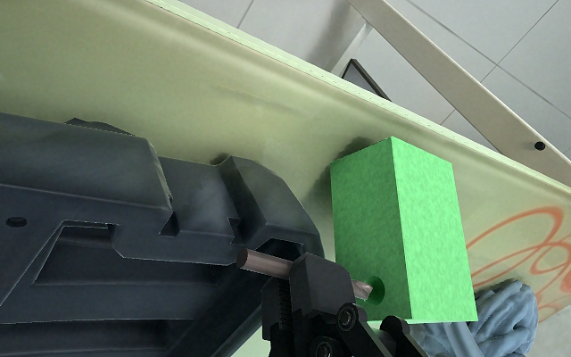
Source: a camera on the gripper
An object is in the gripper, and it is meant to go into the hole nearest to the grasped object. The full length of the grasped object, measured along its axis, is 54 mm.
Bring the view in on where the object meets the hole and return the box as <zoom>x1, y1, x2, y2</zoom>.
<zoom>340, 240, 440, 340</zoom>
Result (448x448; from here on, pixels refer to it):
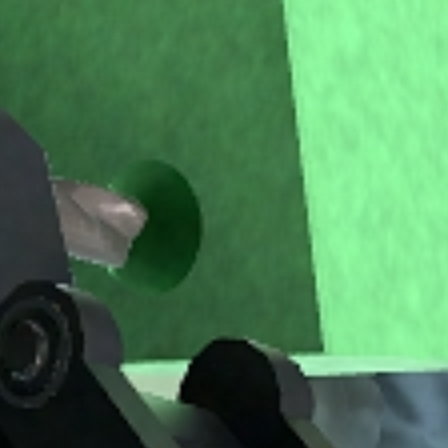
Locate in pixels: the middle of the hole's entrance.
(148, 227)
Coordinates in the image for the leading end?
(134, 233)
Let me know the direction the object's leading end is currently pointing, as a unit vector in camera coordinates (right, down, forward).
[0.77, 0.33, 0.55]
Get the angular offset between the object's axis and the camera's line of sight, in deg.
42°
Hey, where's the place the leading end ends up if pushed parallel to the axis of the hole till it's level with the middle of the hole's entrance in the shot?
(176, 237)
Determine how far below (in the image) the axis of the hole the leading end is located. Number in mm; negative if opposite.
0.6
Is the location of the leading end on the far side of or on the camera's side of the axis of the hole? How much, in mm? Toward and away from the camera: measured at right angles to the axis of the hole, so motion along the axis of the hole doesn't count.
Camera's side, 2.8 mm
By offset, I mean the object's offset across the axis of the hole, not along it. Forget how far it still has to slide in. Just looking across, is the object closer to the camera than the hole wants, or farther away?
closer
